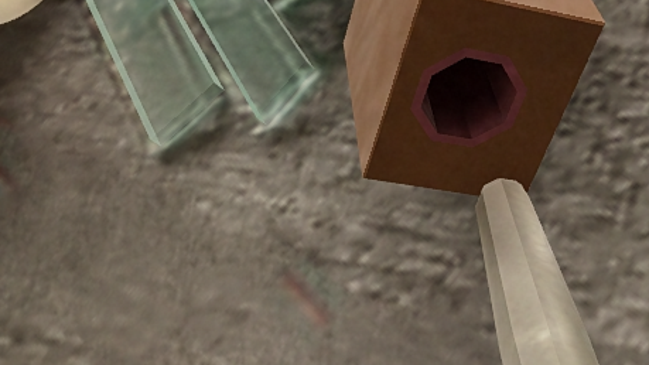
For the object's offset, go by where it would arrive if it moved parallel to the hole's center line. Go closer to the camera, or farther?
Farther.

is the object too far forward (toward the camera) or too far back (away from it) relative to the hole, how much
too far forward, 2.7 mm
